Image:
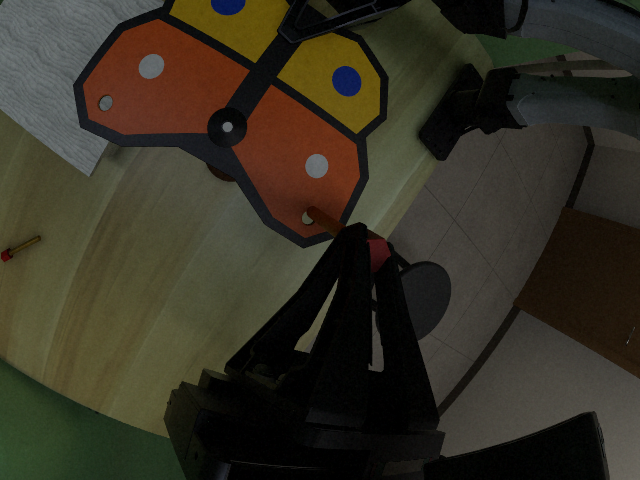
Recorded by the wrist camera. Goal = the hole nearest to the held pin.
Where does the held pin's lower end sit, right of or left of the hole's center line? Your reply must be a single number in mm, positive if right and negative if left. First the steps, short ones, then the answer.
Leading end at (311,211), hole at (308,218)
Gap along the axis ≈ 3.7 mm
Pushed straight in, it lands at (309,210)
Its miss has a component of 0.9 px right
Scale that way ≈ 1.43 px/mm
Offset = 0.9 / 1.43 = 0.6 mm
Final answer: +0.6

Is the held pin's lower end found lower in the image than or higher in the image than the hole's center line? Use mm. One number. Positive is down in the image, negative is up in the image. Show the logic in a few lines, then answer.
Leading end at (311,211), hole at (308,218)
Gap along the axis ≈ 3.7 mm
Pushed straight in, it lands at (309,210)
Its miss has a component of 7.6 px up in the image
Scale that way ≈ 1.47 px/mm
Offset = 7.6 / 1.47 = 5.2 mm
Final answer: -5.2

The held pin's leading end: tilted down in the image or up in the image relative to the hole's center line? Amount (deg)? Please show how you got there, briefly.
Leading end at (311,211)
50 mm back along its center line: (342,233)
If it were straight, that would be at (344,230)
The difference has a component of 2.9 px down in the image
At about 1.91 px/mm, that's 2.9 / 1.91 = 1.5 mm
Its rear end leans asin(1.5 / 50) = 2° that way, so its leading end points up in the image
Final answer: 2 deg up
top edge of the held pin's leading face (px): (311,205)
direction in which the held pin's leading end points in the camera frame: [-0.34, -0.31, 0.89]
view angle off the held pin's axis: 23 deg
